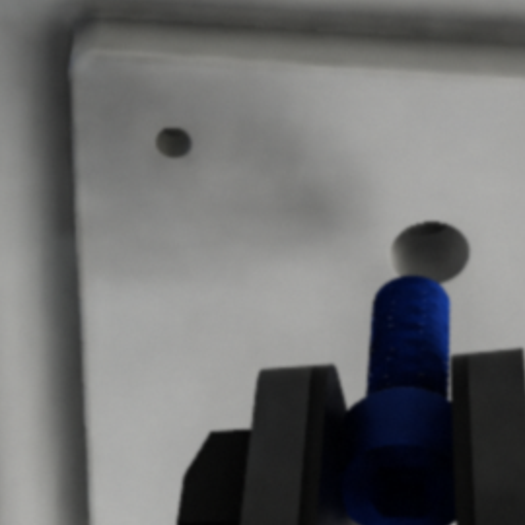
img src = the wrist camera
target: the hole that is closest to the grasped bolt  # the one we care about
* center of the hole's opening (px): [429, 254]
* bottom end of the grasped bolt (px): [411, 304]
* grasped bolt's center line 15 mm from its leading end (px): [407, 398]
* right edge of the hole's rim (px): [468, 250]
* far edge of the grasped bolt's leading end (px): [414, 334]
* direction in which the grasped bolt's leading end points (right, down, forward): [0.06, -0.67, 0.74]
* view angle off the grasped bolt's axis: 39 degrees
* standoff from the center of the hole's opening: 11 mm
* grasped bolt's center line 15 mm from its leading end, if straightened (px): [421, 401]
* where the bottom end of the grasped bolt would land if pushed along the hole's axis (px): [404, 242]
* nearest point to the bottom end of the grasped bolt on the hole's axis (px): [436, 316]
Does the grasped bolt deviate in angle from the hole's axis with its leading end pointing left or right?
right
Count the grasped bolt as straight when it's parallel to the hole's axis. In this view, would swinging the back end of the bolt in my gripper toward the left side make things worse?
Yes
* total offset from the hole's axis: 3 mm
